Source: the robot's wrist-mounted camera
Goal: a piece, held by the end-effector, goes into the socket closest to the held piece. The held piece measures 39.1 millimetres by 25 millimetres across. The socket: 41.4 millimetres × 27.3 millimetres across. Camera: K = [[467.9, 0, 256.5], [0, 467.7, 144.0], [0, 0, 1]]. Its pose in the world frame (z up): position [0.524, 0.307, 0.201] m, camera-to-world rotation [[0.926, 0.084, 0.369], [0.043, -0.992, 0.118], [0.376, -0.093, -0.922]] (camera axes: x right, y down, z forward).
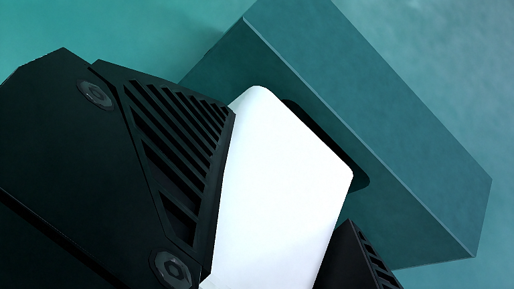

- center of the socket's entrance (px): [306, 154]
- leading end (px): [283, 145]
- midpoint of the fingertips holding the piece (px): [255, 203]
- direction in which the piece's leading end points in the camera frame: [0.39, -0.65, 0.66]
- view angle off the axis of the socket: 50°
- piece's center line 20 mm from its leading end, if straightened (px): [251, 195]
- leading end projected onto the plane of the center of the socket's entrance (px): [305, 110]

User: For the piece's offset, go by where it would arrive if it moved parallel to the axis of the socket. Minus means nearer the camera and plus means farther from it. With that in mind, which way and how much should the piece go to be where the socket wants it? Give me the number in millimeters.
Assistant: +17.7 mm

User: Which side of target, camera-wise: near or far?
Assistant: Near.

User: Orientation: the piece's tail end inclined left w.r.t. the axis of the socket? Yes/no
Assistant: no

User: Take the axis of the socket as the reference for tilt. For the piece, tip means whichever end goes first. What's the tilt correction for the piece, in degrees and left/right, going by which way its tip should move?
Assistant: 3° right

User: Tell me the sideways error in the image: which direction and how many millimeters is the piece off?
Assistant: Left, 7.4 mm

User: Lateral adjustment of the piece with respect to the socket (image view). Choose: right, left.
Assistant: Right

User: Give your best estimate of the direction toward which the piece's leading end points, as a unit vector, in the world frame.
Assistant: [0.55, 0.73, -0.40]

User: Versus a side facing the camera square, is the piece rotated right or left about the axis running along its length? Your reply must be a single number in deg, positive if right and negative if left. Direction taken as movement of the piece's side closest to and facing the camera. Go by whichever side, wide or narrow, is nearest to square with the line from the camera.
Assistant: 21

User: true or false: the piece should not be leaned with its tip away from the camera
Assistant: true
